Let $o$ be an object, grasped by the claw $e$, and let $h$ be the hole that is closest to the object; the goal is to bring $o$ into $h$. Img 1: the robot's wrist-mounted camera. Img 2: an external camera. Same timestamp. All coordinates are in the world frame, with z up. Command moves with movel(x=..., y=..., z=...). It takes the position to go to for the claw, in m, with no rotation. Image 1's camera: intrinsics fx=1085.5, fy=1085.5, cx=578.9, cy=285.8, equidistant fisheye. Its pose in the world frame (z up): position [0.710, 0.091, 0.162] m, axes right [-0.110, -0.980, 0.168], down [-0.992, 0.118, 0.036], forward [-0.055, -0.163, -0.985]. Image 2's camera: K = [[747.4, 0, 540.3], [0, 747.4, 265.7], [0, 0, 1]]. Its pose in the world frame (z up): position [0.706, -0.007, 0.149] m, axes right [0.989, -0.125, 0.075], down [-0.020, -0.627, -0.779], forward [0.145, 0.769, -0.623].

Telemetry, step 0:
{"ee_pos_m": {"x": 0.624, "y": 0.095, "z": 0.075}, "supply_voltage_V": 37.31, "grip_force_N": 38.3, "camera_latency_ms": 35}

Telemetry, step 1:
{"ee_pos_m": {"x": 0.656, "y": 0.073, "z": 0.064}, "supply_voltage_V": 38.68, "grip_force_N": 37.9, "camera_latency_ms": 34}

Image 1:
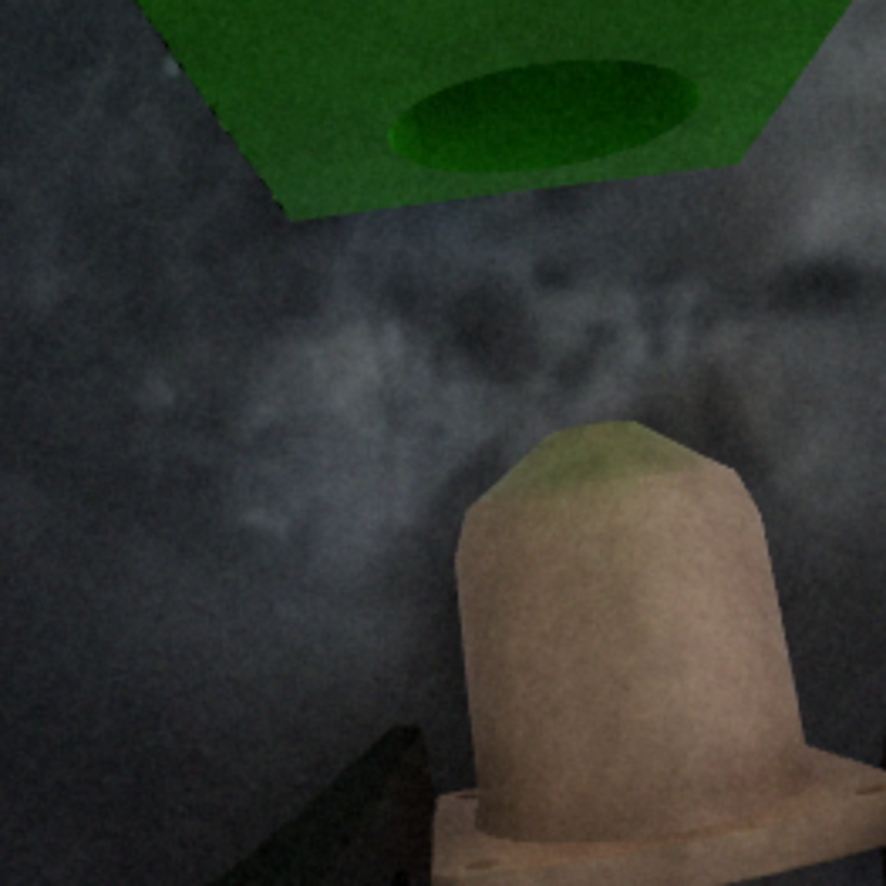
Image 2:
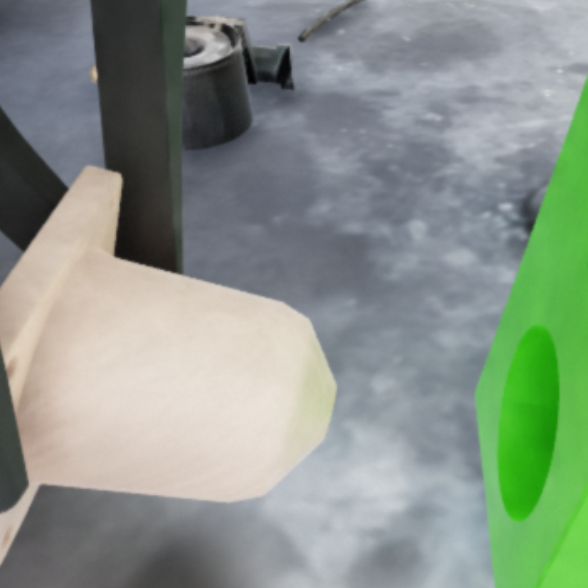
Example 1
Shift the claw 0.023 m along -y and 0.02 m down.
movel(x=0.656, y=0.050, z=0.044)
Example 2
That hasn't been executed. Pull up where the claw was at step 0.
{"x": 0.624, "y": 0.095, "z": 0.075}
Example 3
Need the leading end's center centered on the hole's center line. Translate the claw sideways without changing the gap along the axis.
movel(x=0.657, y=0.074, z=0.067)
